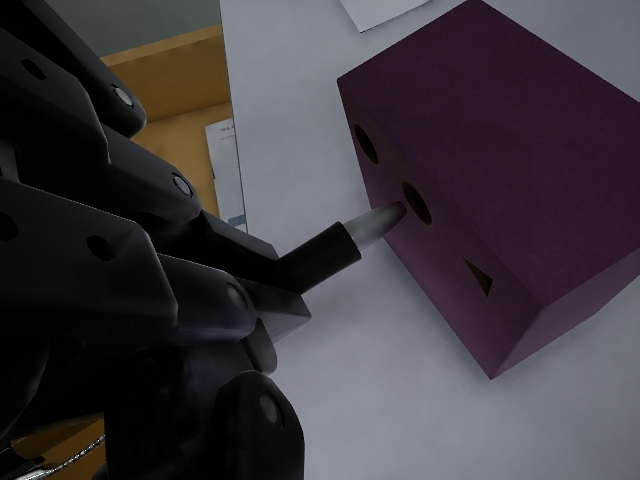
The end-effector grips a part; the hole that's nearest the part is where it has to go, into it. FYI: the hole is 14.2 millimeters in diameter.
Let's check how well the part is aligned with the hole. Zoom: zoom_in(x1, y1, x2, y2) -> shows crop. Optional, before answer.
zoom_in(290, 130, 490, 330)
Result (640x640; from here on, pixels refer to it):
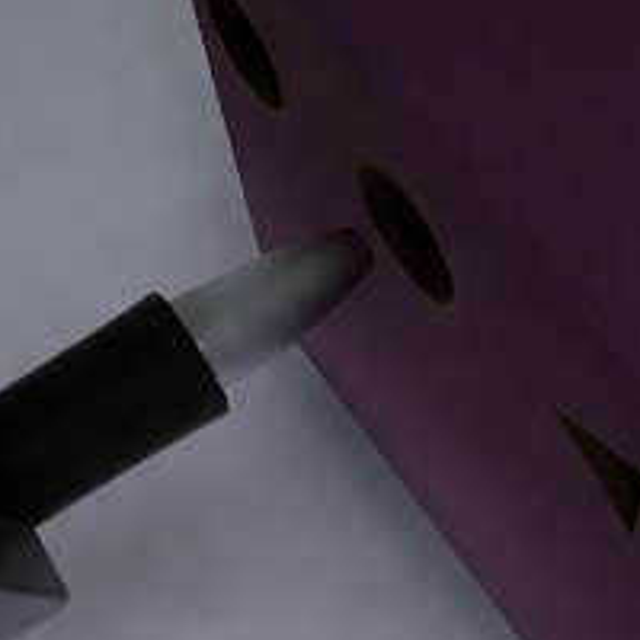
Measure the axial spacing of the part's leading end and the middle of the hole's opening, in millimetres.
4
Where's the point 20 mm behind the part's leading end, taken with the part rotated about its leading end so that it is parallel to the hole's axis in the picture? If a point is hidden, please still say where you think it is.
x=161, y=370
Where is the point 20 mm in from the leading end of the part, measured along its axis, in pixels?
x=161, y=370
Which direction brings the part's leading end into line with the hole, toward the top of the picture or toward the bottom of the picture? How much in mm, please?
1 mm down
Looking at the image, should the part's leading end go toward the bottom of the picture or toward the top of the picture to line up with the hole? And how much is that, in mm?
1 mm down
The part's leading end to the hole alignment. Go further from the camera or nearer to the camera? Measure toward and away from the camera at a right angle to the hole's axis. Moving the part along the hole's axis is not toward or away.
Further
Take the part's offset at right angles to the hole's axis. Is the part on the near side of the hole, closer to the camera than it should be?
Yes
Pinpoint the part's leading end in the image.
x=364, y=244
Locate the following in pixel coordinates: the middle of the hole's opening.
x=404, y=234
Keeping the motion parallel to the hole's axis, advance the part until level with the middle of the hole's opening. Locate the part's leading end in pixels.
x=408, y=217
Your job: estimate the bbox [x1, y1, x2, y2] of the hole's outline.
[357, 163, 454, 303]
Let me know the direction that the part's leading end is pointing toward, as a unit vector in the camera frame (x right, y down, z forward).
[0.85, -0.52, 0.04]
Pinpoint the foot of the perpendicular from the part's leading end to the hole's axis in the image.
x=362, y=260
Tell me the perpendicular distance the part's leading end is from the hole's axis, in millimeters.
4
